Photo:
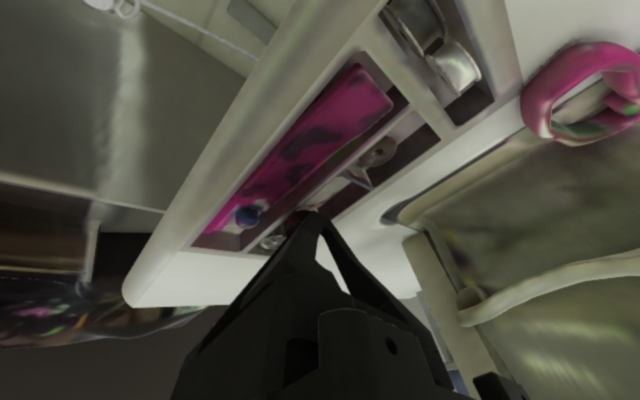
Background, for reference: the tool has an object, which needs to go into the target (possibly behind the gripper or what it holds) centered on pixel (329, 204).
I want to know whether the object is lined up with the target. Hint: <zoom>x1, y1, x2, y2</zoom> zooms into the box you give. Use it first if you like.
<zoom>200, 30, 460, 290</zoom>
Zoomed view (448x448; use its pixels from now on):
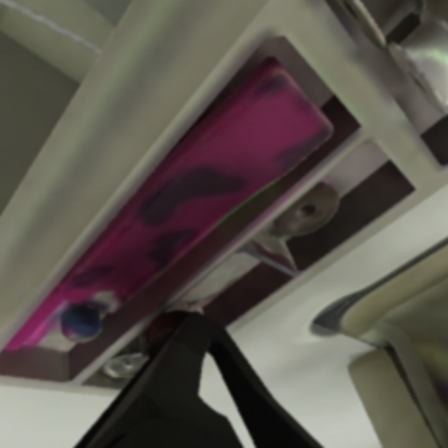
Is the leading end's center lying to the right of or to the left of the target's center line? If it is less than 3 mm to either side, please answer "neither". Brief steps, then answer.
Leading end at x=174, y=331, target at x=222, y=300
Gap along the axis ≈ 4.0 mm
Pushed straight in, it lands at x=172, y=321
Its miss has a component of 53.2 px to the left
Scale that way ≈ 2.8 px/mm
Offset = 53.2 / 2.8 = 19.0 mm
Answer: left
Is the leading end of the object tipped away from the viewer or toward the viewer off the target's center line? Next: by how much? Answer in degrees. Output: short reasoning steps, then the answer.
Leading end at x=174, y=331
10 mm back along its center line: x=179, y=352
If it were straight, that would be at x=179, y=356
The difference has a component of 2.8 px toward the viewer
At about 1.34 px/mm, that's 2.8 / 1.34 = 2.1 mm
Its rear end leans asin(2.1 / 10) = 12° that way, so its leading end points away from the viewer
Answer: away, 12°
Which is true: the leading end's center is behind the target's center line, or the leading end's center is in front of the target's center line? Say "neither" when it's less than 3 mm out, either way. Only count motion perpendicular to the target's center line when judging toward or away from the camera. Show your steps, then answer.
Leading end at x=174, y=331, target at x=222, y=300
Gap along the axis ≈ 4.0 mm
Pushed straight in, it lands at x=172, y=321
Its miss has a component of 8.4 px away from the viewer
Scale that way ≈ 1.49 px/mm
Offset = 8.4 / 1.49 = 5.6 mm
Answer: behind
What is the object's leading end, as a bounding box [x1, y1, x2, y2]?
[145, 310, 202, 350]
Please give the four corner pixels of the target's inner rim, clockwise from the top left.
x=151, y=323, x=239, y=249, x=295, y=277, x=209, y=338
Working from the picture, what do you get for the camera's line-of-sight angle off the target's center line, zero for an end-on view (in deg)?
57°
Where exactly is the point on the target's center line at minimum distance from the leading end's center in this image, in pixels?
x=225, y=310
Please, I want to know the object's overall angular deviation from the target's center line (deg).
12°
